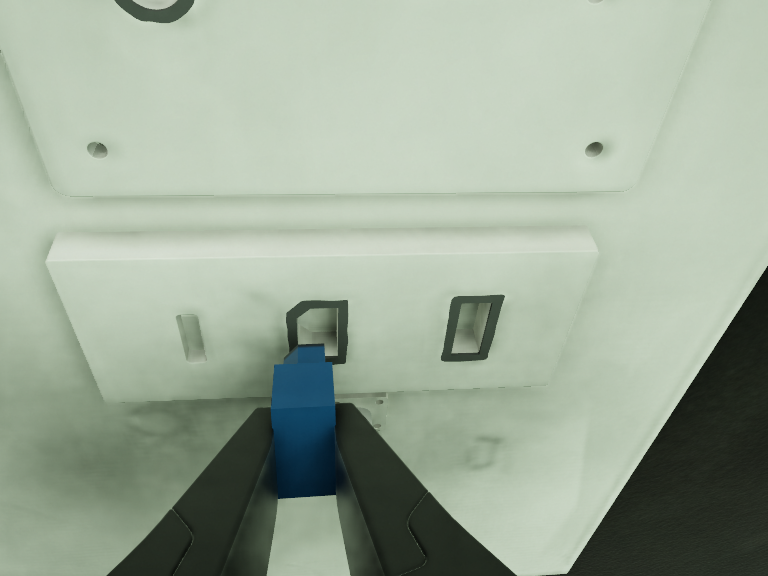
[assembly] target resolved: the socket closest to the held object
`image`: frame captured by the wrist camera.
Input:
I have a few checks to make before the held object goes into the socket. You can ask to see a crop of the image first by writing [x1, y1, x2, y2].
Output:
[130, 266, 440, 576]
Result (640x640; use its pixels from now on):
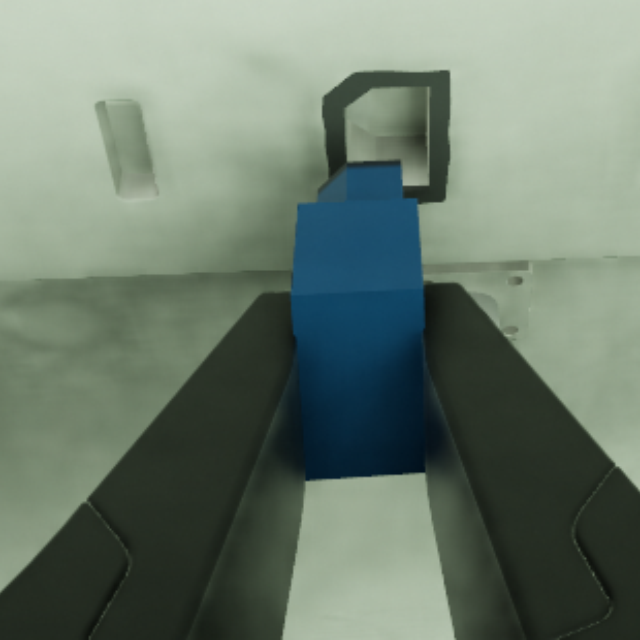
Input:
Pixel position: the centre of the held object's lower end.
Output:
x=361, y=232
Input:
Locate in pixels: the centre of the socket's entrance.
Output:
x=387, y=141
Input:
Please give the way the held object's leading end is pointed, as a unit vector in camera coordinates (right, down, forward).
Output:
[-0.11, -0.43, 0.90]
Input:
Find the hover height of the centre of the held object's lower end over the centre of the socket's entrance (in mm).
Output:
12.9
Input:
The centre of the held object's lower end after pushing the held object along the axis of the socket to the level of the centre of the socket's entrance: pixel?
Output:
x=361, y=140
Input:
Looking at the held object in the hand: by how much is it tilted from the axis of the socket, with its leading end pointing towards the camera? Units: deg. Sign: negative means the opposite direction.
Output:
-20
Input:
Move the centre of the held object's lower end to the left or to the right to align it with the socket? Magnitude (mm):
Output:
3.0 mm right
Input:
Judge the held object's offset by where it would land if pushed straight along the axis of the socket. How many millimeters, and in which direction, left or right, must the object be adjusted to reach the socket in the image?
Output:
3.0 mm, right
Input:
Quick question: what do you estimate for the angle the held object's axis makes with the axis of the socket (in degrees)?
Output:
20
